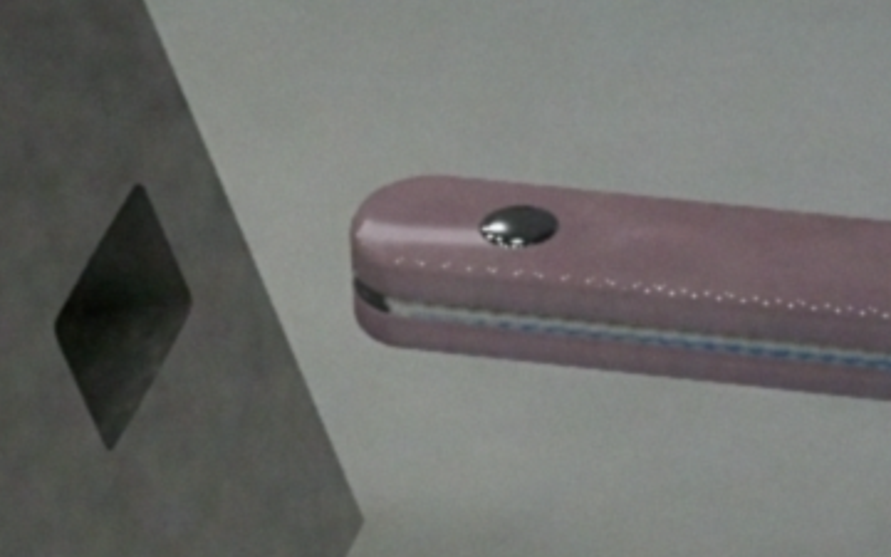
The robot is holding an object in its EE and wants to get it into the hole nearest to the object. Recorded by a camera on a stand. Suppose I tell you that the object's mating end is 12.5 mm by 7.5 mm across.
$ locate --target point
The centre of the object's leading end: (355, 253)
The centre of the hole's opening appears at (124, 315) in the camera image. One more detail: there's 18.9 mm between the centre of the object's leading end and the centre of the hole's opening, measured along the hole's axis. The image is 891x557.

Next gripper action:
Swing the object's tail end 9° toward the top of the picture and 12° nearer to the camera, pivoting on its leading end. Twist it 8° anticlockwise, as seen from its tail end. Shift the object 3.5 mm toward the bottom of the picture. Then guide it straight in.
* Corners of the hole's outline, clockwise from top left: (139, 174), (196, 305), (110, 458), (50, 325)
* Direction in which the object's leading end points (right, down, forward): [-0.96, -0.09, 0.28]
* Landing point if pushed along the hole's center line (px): (121, 266)
